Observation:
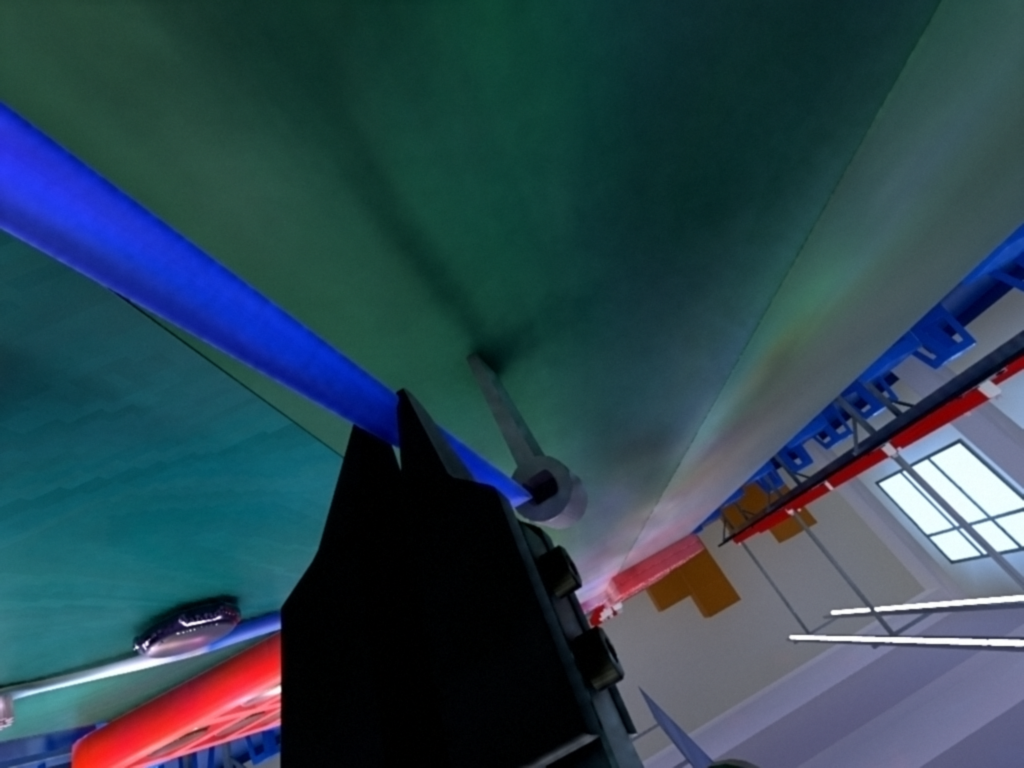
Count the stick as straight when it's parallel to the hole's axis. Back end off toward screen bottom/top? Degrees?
Toward screen top, 4°

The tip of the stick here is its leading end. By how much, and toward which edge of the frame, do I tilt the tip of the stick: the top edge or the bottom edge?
4° toward the top edge

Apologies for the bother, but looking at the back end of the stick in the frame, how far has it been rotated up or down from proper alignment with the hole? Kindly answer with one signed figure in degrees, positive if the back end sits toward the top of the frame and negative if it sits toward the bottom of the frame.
+4°

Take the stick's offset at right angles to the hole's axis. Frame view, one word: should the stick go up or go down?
up

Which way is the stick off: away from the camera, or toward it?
away

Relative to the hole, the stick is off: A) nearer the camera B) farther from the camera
B
